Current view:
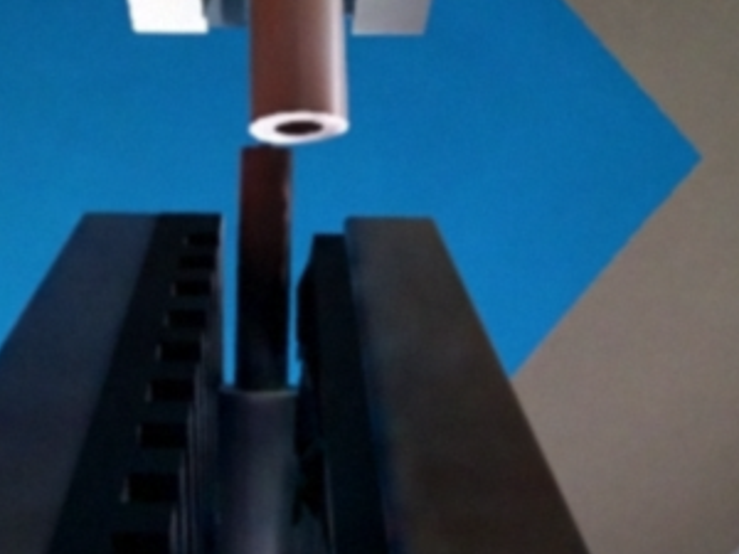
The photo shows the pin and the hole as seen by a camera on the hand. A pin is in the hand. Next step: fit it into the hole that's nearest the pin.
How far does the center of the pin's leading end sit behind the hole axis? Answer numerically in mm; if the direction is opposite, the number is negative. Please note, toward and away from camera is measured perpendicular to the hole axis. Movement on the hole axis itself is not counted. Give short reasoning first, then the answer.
Leading end at (266, 143), hole at (298, 126)
Gap along the axis ≈ 3.2 mm
Pushed straight in, it lands at (267, 90)
Its miss has a component of 35.0 px toward the viewer
Scale that way ≈ 5.74 px/mm
Offset = 35.0 / 5.74 = 6.1 mm
So: -6.1
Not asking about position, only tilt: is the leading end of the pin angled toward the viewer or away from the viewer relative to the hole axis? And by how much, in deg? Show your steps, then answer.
If it were straight, the pin would be seen about 72° from end-on
It's seen about 85° from end-on
Its rear end leans 85 - 72 = 13° away from the viewer, so its leading end points toward the viewer
So: 13° toward
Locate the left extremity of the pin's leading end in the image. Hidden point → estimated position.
(239, 142)
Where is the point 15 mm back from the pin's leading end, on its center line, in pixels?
(261, 391)
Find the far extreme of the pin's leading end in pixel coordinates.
(267, 145)
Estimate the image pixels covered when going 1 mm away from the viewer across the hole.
5.3
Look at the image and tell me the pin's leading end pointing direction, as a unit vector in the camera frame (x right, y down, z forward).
[0.02, -0.98, -0.21]
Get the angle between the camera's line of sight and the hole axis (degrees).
71
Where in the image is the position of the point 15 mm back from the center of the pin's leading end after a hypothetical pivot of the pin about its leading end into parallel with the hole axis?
(262, 392)
